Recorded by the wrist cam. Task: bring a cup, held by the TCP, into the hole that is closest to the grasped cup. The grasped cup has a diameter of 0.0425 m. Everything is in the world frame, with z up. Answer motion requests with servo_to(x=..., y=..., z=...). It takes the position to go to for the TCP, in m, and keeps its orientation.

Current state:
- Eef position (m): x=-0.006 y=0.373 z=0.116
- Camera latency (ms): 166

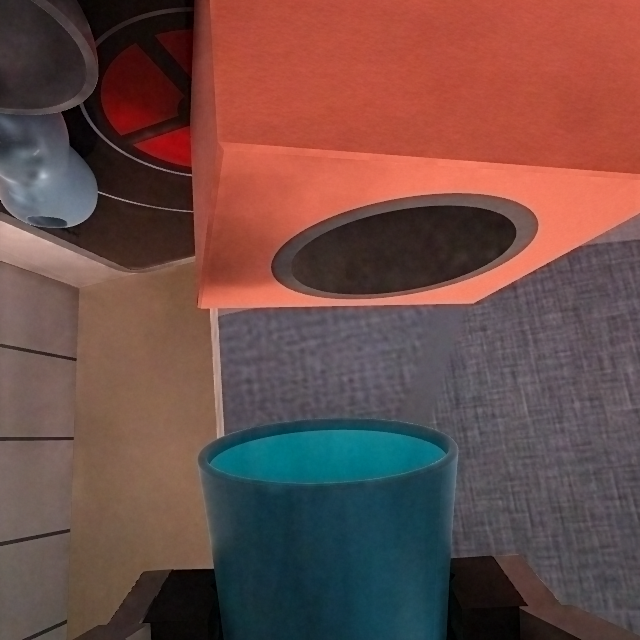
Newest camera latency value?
166 ms

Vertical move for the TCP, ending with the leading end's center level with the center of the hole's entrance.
servo_to(x=-0.006, y=0.373, z=0.082)
